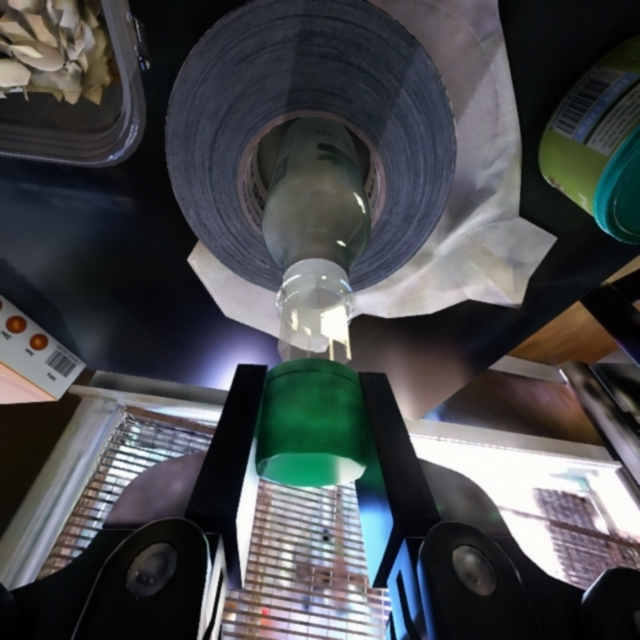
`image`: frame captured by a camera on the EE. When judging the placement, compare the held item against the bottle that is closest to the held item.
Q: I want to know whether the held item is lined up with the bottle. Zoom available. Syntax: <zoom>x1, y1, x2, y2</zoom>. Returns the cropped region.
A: <zoom>250, 290, 460, 500</zoom>
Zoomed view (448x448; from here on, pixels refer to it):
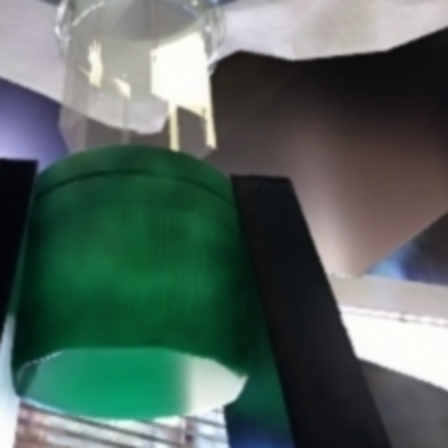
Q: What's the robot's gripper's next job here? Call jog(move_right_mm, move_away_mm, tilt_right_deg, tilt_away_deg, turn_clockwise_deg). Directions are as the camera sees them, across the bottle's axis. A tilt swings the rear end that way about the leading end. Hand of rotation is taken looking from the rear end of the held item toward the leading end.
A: jog(0.7, -0.7, 0, 1, 0)
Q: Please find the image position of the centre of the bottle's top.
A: (138, 138)
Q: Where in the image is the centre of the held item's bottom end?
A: (132, 205)
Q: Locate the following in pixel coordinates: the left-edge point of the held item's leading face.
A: (28, 203)
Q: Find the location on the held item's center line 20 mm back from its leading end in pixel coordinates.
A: (128, 380)
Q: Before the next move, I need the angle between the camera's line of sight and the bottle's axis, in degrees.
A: 54°
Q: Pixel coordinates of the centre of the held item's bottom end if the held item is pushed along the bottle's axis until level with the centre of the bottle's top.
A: (133, 141)
